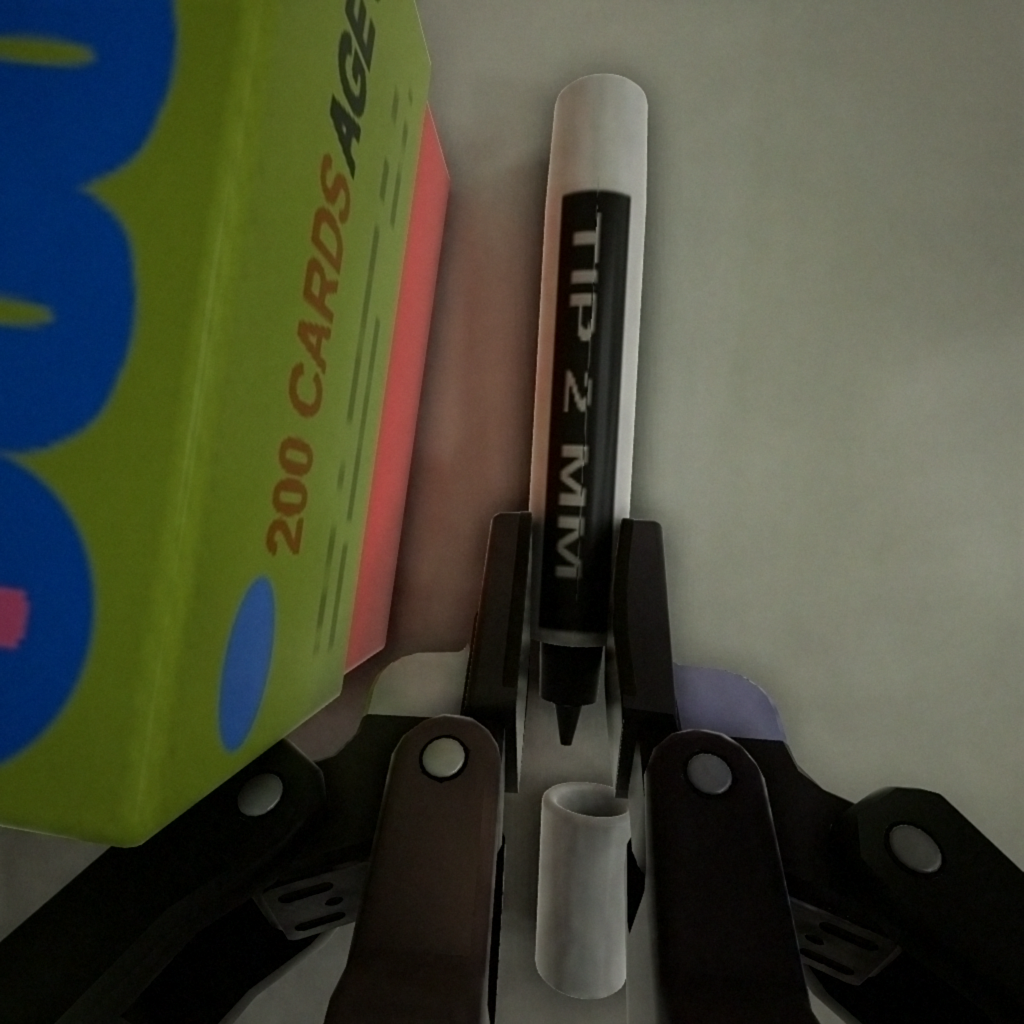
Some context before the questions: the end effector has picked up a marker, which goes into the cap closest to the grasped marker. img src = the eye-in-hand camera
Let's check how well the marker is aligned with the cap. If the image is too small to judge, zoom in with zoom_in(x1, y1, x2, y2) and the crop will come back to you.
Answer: zoom_in(380, 500, 770, 890)
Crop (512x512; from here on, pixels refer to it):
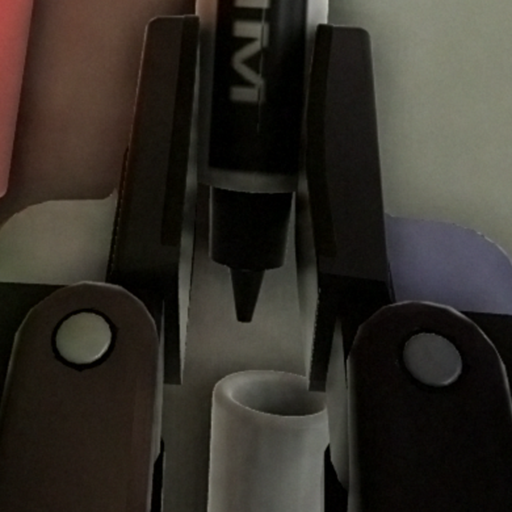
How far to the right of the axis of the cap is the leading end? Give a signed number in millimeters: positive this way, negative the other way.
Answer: -4.9
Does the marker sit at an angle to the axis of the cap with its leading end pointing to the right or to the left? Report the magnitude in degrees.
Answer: 1 deg right
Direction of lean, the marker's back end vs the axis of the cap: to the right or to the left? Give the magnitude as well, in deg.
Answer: 1 deg left
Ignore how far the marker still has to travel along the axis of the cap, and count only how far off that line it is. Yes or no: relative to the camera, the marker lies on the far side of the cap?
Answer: Yes
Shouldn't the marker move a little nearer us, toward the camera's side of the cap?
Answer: Yes
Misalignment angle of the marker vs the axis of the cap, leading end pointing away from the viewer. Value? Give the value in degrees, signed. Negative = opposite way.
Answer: 2
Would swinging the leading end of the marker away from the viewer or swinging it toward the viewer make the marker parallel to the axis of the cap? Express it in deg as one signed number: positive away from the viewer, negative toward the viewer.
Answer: -2
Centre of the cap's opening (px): [278, 392]
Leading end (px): [244, 320]
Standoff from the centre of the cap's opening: 8.2 mm
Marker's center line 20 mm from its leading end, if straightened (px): [255, 165]
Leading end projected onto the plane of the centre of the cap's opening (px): [239, 383]
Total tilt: 2 deg
